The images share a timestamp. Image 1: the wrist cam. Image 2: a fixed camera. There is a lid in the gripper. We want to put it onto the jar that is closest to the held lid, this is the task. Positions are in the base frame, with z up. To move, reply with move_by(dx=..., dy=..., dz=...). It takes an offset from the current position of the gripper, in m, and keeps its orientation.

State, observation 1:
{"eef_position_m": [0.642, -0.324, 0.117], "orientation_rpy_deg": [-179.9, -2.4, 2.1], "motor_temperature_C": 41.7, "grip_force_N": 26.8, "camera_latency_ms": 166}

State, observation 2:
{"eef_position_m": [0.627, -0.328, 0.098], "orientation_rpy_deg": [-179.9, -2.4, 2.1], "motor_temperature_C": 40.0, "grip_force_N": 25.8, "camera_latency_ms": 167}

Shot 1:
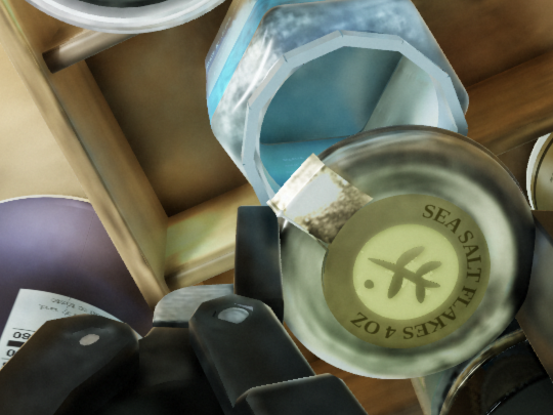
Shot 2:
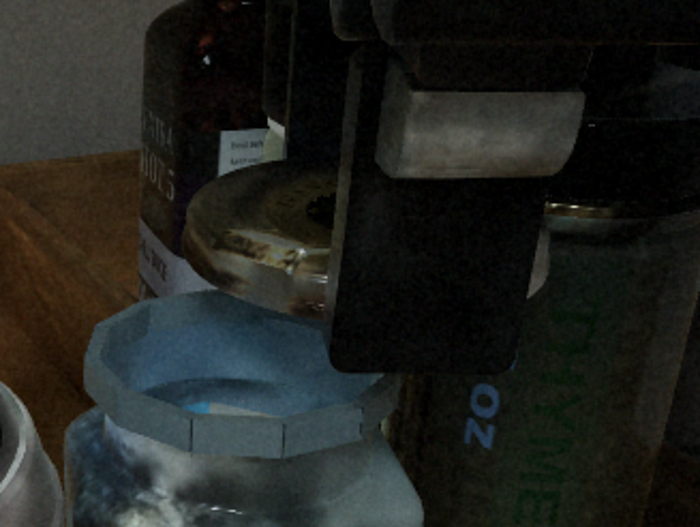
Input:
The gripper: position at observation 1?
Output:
[0.642, -0.324, 0.117]
